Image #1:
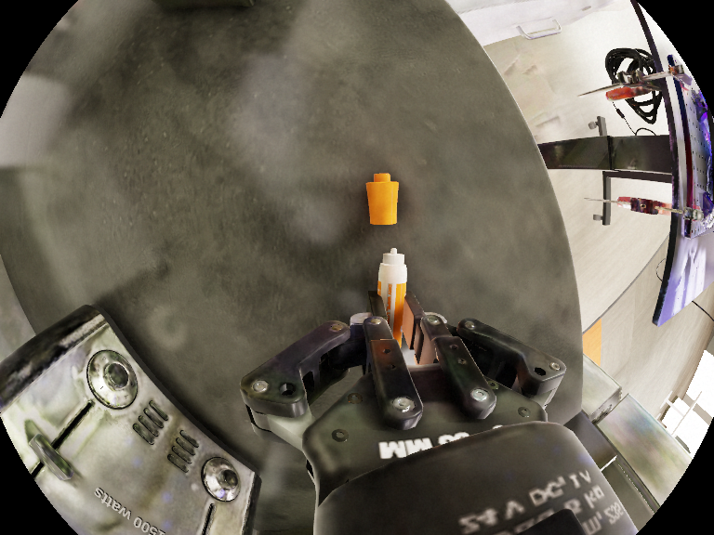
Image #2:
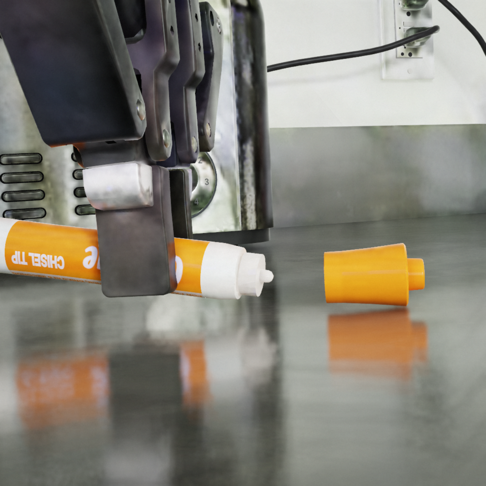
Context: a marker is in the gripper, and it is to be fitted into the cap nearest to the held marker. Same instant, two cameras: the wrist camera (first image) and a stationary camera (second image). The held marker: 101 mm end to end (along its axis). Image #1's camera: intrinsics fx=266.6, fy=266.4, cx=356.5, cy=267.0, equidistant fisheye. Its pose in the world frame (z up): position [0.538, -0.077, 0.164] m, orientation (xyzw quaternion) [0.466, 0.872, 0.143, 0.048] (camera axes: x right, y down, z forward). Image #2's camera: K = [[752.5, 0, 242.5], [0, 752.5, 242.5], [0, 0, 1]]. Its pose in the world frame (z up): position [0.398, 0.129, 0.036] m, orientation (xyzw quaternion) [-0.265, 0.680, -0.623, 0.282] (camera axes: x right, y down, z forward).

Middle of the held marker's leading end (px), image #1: [394, 247]
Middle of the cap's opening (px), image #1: [383, 222]
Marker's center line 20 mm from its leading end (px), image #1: [392, 280]
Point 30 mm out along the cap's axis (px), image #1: [384, 271]
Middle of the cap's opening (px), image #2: [325, 277]
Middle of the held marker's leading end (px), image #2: [273, 277]
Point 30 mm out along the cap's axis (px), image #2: [227, 281]
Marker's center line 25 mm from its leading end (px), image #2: [193, 267]
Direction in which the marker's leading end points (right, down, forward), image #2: [0.97, 0.10, -0.23]
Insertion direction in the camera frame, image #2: [0.99, -0.05, -0.16]
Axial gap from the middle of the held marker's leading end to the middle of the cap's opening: 15 mm
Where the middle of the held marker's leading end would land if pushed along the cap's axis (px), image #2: [324, 275]
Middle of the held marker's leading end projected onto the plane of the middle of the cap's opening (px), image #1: [393, 222]

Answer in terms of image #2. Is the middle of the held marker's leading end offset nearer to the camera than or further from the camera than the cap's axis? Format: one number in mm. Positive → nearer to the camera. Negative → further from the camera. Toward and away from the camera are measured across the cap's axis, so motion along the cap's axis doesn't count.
+6

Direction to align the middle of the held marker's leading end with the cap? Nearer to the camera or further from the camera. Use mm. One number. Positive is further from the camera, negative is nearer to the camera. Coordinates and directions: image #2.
+6

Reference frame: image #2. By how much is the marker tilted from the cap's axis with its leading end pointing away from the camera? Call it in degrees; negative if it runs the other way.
-4

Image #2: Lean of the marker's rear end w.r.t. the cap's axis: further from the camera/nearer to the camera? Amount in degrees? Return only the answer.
4° further

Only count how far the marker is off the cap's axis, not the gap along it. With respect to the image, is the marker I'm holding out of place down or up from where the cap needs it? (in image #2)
up

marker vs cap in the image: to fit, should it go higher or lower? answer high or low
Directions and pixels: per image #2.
low

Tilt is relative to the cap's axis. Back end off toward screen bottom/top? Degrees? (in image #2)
Toward screen top, 9°

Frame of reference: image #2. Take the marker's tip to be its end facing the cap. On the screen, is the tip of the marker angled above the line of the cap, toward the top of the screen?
No
